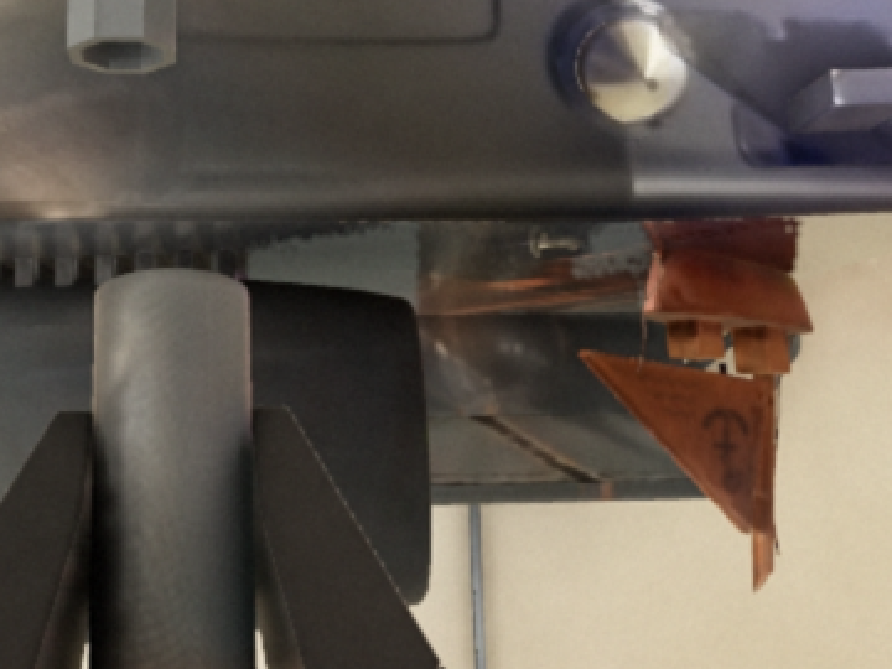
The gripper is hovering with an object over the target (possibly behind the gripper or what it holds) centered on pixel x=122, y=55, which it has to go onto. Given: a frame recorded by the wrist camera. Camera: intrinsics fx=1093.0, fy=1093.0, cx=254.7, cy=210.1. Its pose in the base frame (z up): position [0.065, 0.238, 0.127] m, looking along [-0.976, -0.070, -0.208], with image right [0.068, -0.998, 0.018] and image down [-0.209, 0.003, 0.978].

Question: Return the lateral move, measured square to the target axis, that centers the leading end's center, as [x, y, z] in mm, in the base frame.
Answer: [2.7, 5.6, 0.0]
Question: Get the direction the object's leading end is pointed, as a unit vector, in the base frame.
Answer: [-0.22, 0.00, -0.98]
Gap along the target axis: 27 mm
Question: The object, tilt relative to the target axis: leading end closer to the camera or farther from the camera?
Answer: Farther
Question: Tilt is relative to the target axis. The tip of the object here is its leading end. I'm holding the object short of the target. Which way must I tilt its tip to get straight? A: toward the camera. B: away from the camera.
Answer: A
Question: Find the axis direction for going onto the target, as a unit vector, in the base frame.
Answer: [0.00, 0.00, -1.00]
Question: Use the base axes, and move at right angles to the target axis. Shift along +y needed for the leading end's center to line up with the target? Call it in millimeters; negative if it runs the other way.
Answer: 6
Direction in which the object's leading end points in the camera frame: [-0.03, -0.91, 0.42]
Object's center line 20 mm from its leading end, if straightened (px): (172, 480)
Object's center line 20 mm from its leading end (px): (172, 476)
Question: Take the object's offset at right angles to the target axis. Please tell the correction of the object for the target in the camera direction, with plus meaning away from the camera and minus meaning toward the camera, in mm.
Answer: -3 mm
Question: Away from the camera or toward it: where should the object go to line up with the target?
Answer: Toward it
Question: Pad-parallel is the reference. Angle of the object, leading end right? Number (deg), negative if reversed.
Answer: 0
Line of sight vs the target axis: 70 deg
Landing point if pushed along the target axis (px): (171, 63)
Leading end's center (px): (172, 296)
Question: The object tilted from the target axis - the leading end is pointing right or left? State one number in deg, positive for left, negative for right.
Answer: 0
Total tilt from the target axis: 13 deg
